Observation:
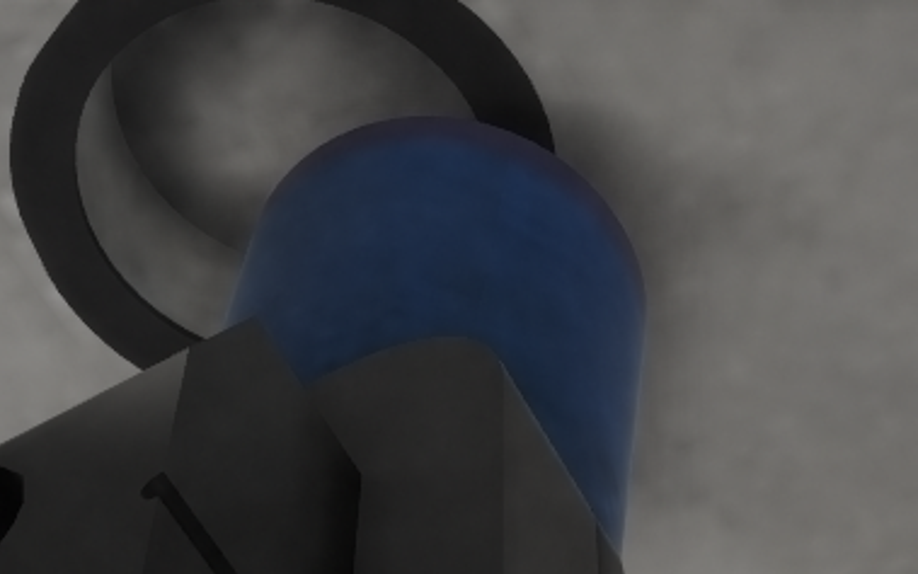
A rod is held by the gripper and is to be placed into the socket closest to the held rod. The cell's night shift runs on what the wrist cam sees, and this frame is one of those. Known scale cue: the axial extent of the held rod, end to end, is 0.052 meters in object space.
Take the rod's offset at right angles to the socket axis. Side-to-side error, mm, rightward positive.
7.4 mm
